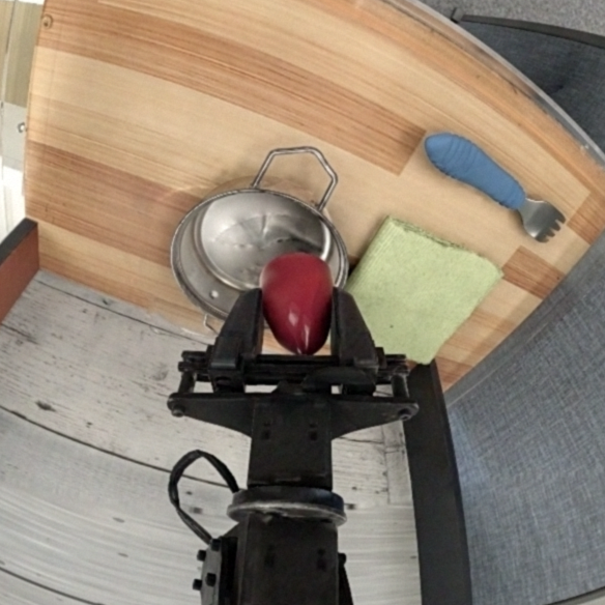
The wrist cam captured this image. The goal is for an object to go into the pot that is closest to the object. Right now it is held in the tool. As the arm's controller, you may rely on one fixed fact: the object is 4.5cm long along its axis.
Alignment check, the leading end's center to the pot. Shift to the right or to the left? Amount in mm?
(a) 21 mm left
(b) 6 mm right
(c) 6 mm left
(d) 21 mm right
a
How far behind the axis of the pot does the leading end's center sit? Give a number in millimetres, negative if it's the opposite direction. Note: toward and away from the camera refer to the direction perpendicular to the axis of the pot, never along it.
4
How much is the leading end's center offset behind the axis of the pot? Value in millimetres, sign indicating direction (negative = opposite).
4
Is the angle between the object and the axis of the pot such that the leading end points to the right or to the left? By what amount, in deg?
1° left
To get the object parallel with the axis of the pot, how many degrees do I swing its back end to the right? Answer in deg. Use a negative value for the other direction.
-1
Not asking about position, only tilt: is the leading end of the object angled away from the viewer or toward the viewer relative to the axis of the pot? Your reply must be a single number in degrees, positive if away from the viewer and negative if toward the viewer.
-4
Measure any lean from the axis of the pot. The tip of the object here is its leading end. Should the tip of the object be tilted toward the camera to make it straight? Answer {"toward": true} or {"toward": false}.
{"toward": false}
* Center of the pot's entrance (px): [258, 270]
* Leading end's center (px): [296, 281]
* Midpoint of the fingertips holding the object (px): [297, 303]
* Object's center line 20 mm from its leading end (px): [296, 309]
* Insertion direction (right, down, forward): [0.05, -0.61, 0.79]
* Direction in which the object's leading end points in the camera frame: [0.05, -0.67, 0.74]
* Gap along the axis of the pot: 2 mm
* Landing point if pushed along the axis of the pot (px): [296, 278]
